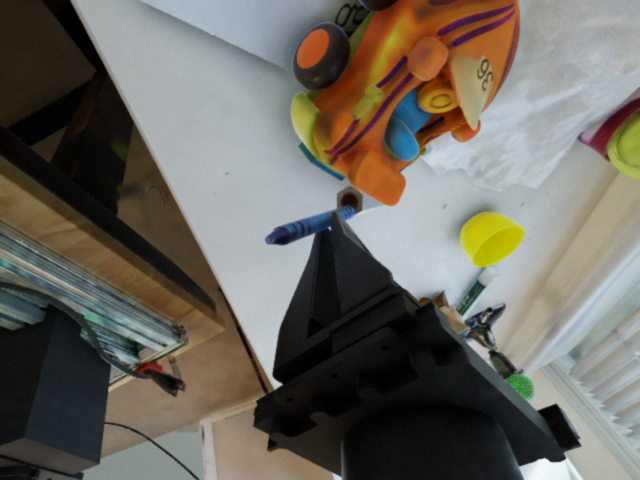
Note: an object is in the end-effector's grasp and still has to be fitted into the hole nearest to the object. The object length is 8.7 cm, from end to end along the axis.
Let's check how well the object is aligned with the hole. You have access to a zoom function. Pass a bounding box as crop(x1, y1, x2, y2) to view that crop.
crop(310, 160, 410, 260)
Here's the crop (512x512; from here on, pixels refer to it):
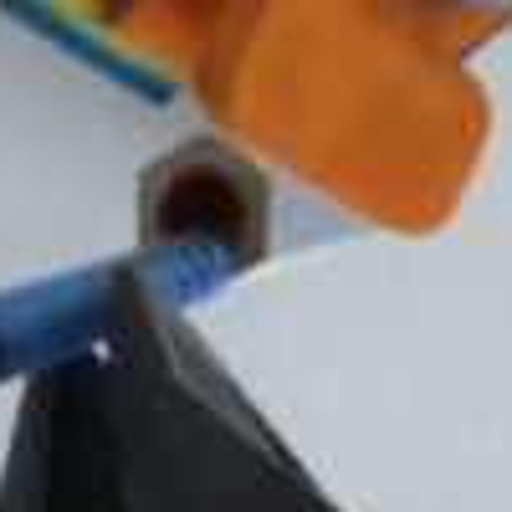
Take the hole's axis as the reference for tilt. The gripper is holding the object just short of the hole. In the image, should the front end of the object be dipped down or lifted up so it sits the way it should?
down
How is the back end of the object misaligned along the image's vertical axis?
Tilted down
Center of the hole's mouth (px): (201, 214)
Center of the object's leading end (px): (197, 267)
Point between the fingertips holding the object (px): (121, 327)
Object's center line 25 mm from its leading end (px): (113, 297)
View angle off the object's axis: 23°
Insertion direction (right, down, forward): [0.47, -0.18, 0.86]
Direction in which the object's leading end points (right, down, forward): [0.45, -0.20, 0.87]
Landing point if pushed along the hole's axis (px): (204, 265)
